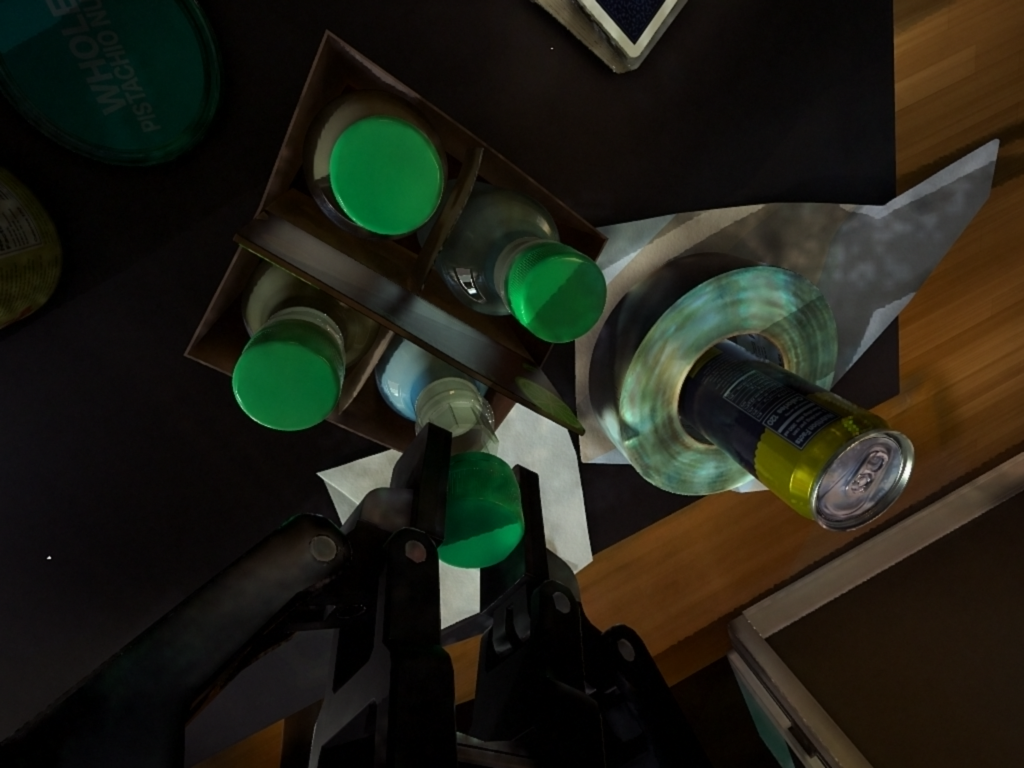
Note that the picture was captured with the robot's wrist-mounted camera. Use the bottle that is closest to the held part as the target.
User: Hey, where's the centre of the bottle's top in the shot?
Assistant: (465, 453)

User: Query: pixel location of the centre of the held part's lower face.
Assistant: (471, 486)

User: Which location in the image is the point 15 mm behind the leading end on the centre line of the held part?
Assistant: (474, 526)

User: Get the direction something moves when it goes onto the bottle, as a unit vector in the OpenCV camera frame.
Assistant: [-0.26, -0.39, 0.88]

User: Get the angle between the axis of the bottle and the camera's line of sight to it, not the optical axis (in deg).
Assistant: 33°

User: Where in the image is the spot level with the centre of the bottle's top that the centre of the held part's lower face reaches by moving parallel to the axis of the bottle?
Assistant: (464, 465)

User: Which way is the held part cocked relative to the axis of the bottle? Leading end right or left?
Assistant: Right

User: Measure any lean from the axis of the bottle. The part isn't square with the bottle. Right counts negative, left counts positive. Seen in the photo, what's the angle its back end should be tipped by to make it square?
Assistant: -10°

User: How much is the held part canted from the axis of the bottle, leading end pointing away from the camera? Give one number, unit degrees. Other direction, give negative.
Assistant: -4

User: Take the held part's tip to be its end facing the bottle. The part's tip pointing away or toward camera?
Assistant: toward

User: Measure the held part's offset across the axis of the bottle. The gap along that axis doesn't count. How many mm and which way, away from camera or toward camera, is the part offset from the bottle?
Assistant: 4 mm away from the camera.

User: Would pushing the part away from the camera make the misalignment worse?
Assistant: Yes

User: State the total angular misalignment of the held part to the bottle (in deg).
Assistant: 11°
